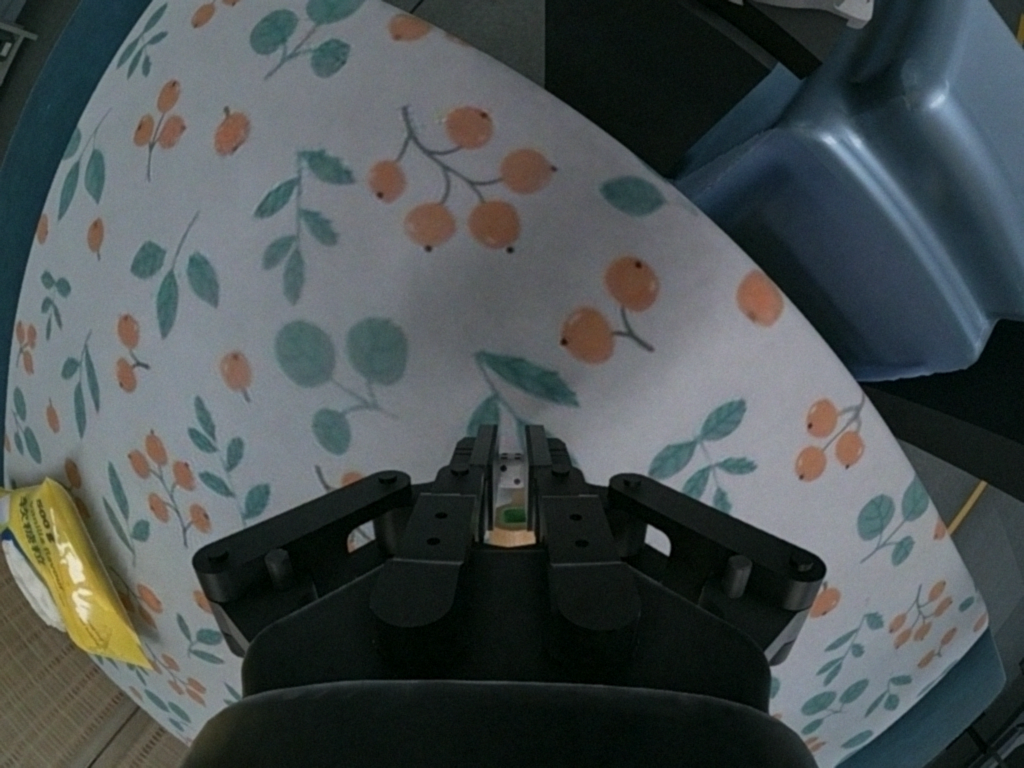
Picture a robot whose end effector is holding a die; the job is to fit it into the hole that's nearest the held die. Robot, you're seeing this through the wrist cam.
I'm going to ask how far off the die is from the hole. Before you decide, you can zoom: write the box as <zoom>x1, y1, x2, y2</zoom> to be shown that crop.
<zoom>440, 410, 590, 560</zoom>
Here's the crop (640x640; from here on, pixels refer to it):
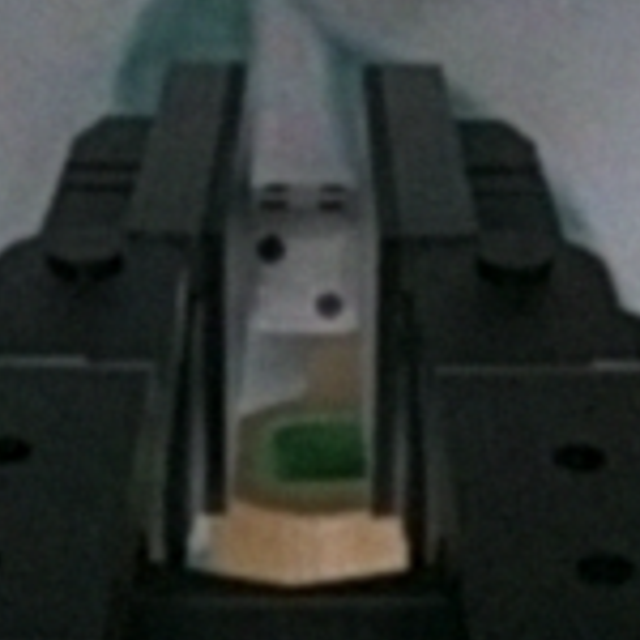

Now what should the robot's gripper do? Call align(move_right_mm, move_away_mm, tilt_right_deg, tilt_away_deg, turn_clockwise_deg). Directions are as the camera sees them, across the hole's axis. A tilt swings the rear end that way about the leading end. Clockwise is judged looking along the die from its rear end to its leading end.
align(1.8, 4.7, -5, -3, 2)

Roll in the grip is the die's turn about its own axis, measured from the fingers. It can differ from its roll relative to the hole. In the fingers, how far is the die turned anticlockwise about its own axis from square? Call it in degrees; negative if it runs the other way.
-2
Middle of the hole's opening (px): [333, 450]
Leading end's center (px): [302, 316]
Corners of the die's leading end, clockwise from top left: [246, 294], [364, 297], [363, 340], [237, 337]
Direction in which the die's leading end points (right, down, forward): [-0.01, 0.99, 0.13]
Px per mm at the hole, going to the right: 10.9
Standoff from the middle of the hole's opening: 15.8 mm
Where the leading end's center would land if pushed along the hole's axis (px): [316, 475]
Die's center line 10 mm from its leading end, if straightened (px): [294, 209]
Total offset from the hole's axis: 5.0 mm
